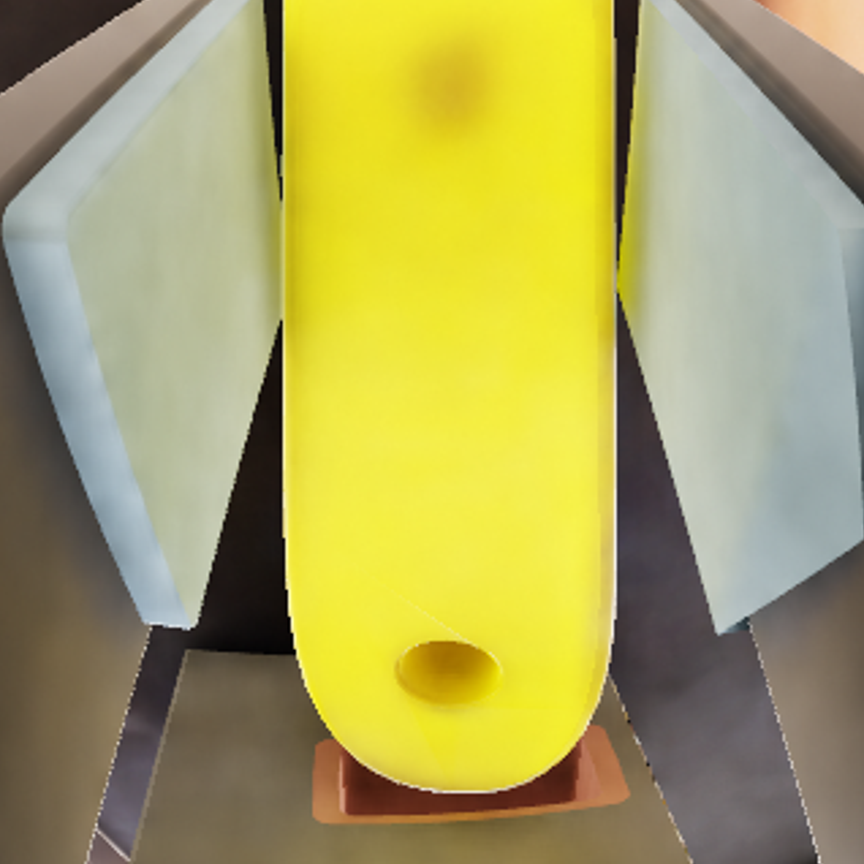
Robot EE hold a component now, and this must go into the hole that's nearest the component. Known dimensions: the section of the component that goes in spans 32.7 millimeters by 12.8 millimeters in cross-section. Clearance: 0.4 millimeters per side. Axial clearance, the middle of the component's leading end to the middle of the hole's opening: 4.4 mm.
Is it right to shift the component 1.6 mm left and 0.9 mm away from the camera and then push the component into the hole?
No. That move goes the wrong way. Swing the component's rear end 6.8° away from the camera, pivoting on its leading end. Twist it 10.4° counterclockwise, as seen from its rear end. Shift the component 1.6 mm right and 0.9 mm away from the camera. Then guide it straight in.
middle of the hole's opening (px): [468, 776]
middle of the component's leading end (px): [455, 760]
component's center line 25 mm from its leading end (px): [454, 636]
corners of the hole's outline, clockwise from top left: [339, 746], [581, 732], [605, 797], [339, 816]
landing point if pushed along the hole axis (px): [455, 780]
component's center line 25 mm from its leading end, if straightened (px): [457, 620]
